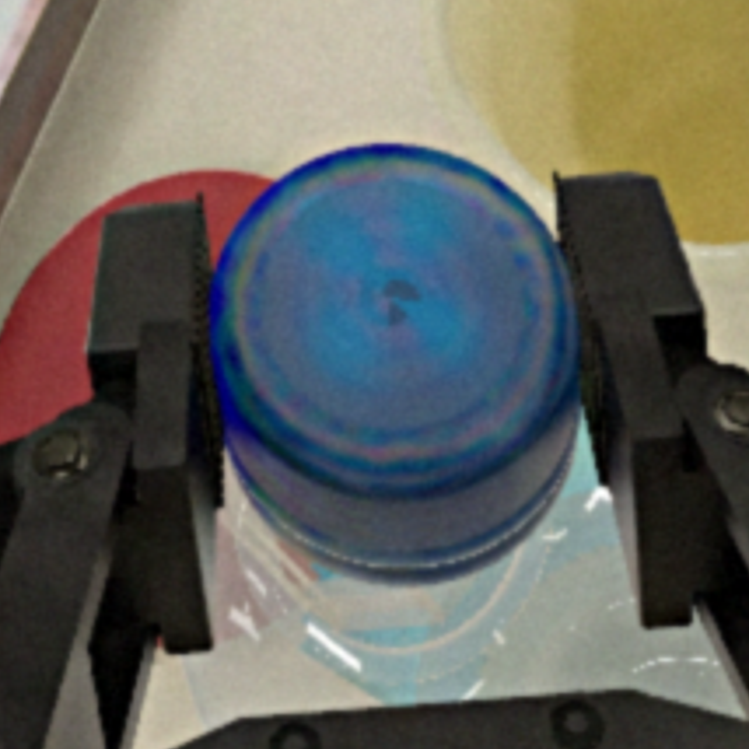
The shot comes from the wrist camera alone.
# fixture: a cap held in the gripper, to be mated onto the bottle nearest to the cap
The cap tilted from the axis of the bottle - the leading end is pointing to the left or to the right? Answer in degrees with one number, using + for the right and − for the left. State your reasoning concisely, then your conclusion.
Leading end at (397, 400)
10 mm back along its center line: (393, 342)
If it were straight, that would be at (365, 364)
The difference has a component of 28.1 px to the right
At about 11.48 px/mm, that's 28.1 / 11.48 = 2.4 mm
Its tail end leans asin(2.4 / 10) = 14° that way, so its leading end points to the left
So: -14
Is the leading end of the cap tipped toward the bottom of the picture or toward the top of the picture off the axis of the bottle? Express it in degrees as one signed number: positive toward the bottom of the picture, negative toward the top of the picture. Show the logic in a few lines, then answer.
Leading end at (397, 400)
10 mm back along its center line: (393, 342)
If it were straight, that would be at (365, 364)
The difference has a component of 20.9 px toward the top of the picture
At about 12.32 px/mm, that's 20.9 / 12.32 = 1.7 mm
Its tail end leans asin(1.7 / 10) = 10° that way, so its leading end points toward the bottom of the picture
So: 10
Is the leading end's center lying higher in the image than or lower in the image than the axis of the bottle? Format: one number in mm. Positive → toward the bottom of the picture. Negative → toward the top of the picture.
-0.3
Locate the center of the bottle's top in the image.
(343, 447)
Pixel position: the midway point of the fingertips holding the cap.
(383, 245)
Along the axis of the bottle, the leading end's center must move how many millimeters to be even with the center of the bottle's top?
10.3 mm
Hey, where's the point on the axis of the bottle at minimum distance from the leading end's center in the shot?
(310, 414)
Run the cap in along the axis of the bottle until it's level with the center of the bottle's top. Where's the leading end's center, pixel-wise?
(427, 434)
